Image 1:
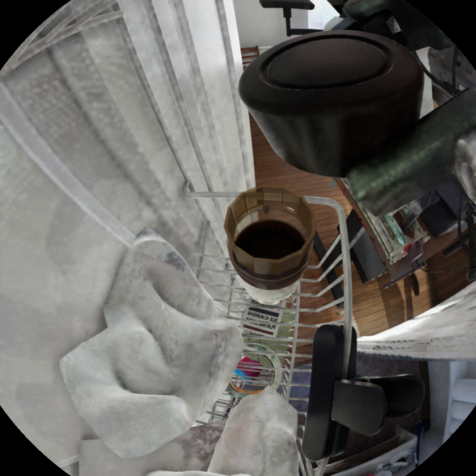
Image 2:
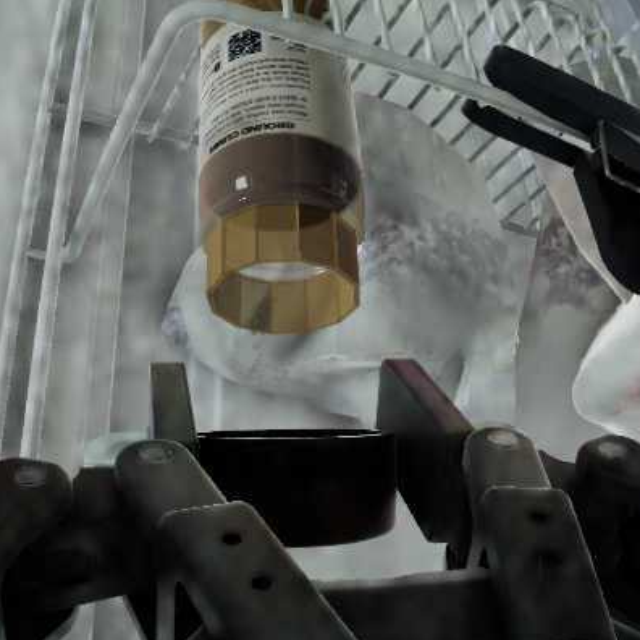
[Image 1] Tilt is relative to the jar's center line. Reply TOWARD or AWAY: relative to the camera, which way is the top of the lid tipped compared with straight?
TOWARD
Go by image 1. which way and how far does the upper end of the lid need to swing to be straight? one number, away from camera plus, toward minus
+13°
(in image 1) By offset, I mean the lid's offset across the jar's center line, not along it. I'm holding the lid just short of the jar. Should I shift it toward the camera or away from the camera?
I should shift it toward the camera.
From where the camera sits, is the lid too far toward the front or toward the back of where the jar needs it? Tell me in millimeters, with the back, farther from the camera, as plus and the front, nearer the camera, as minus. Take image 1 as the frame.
+12 mm
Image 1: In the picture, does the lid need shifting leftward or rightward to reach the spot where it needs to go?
It needs shifting leftward.
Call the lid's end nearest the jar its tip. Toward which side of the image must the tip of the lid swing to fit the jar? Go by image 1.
Left
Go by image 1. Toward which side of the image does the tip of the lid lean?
Right
